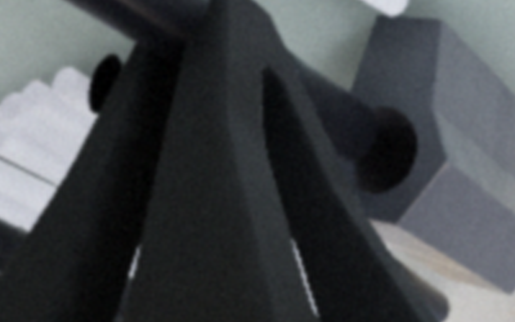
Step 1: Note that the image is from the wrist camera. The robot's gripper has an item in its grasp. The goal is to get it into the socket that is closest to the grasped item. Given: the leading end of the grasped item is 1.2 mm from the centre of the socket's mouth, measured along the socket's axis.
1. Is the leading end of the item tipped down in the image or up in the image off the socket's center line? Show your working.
Leading end at [350, 130]
50 mm back along its center line: [194, 31]
If it were straight, that would be at [200, 23]
The difference has a component of 9.9 px down in the image
At about 6.85 px/mm, that's 9.9 / 6.85 = 1.4 mm
Its rear end leans asin(1.4 / 50) = 2° that way, so its leading end points up in the image
Final answer: up
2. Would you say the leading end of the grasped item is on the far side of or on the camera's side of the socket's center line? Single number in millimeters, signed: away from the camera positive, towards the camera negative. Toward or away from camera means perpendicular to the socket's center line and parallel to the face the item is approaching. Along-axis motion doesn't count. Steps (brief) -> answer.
Leading end at [350, 130], socket at [377, 149]
Gap along the axis ≈ 1.2 mm
Pushed straight in, it lands at [352, 132]
Its miss has a component of 29.5 px away from the camera
Scale that way ≈ 4.8 px/mm
Offset = 29.5 / 4.8 = 6.1 mm
Final answer: 6.1
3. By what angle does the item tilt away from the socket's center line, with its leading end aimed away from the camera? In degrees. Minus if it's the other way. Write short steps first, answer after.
Leading end at [350, 130]
50 mm back along its center line: [194, 31]
If it were straight, that would be at [200, 23]
The difference has a component of 0.0 px towards the camera
At about 4.92 px/mm, that's 0.0 / 4.92 = 0.0 mm
Its rear end leans asin(0.0 / 50) = 0° that way
Final answer: 0
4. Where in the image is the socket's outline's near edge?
[410, 172]
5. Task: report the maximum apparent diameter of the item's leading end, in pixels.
63
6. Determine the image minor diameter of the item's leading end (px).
52
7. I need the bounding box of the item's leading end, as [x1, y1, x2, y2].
[323, 100, 377, 161]
